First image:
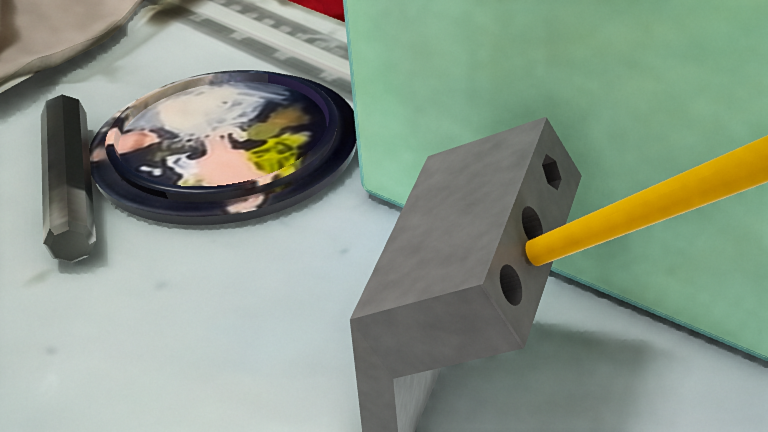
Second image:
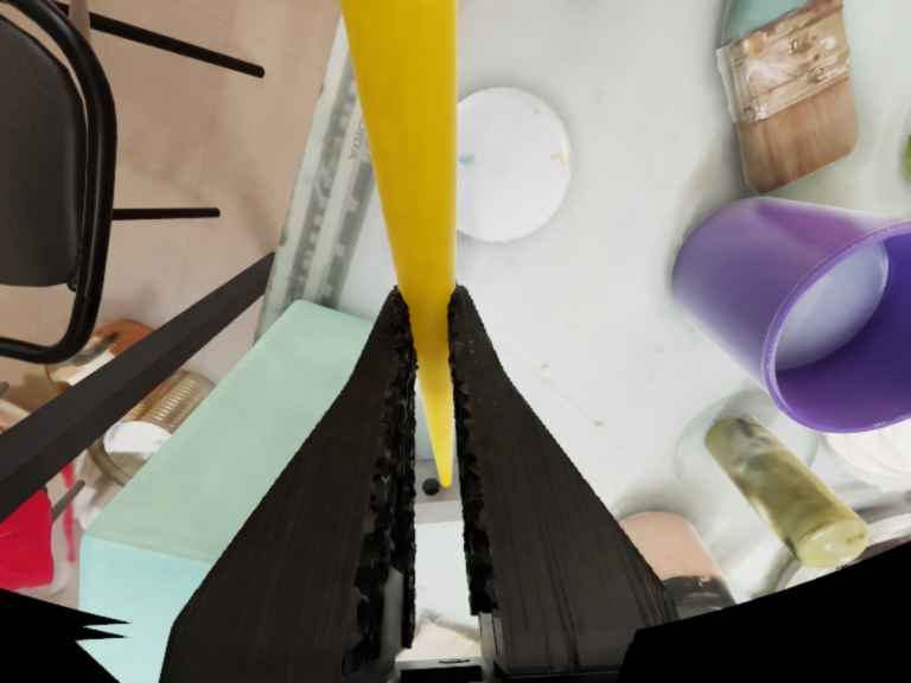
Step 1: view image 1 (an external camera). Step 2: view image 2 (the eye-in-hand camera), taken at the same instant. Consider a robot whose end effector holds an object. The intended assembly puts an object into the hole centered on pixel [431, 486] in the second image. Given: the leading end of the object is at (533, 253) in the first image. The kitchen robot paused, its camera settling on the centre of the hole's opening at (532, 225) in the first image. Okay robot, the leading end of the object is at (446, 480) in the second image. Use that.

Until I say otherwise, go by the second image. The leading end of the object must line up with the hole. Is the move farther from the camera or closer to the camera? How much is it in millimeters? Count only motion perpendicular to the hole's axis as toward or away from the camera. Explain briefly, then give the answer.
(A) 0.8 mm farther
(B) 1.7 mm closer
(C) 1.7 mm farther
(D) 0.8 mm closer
The second image: leading end at (446, 480), hole at (431, 486)
The first image: leading end at (533, 253), hole at (532, 225)
Let g be the gap along the axis, d the offset away from the second image's camera, and s the offset to the right in the second image
s ≈ 8.4 mm
In the second image it looks 1.7 mm out along the axis: 0.34 g + 0.94 d - 0.04 s = 1.7
In the first image it looks -1.5 mm out along the axis: 0.89 g + 0.26 d - 0.38 s = -1.5
Solving: g = 1.4 mm, d = 1.7 mm
So: B
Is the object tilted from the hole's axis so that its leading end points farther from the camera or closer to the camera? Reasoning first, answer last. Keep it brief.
If it were straight, the object would be seen about 21° from end-on
It's seen about 14° from end-on
Its back end leans 21 - 14 = 7° closer to the camera, so its leading end points farther from the camera
So: farther
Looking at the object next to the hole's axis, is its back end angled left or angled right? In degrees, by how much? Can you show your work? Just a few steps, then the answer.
Leading end at (446, 480)
50 mm back along its center line: (443, 452)
If it were straight, that would be at (443, 440)
The difference has a component of 1.5 px left
At about 2.23 px/mm, that's 1.5 / 2.23 = 0.7 mm
Its back end leans asin(0.7 / 50) = 1° that way, so its leading end points right
So: 1° left
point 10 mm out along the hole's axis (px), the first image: (569, 215)
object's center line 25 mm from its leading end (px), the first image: (625, 216)
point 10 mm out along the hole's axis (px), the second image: (430, 479)
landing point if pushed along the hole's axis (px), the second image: (446, 481)
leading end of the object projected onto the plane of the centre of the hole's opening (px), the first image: (528, 254)
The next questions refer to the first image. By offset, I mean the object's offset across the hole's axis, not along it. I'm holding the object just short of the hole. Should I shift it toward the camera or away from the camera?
I should shift it away from the camera.
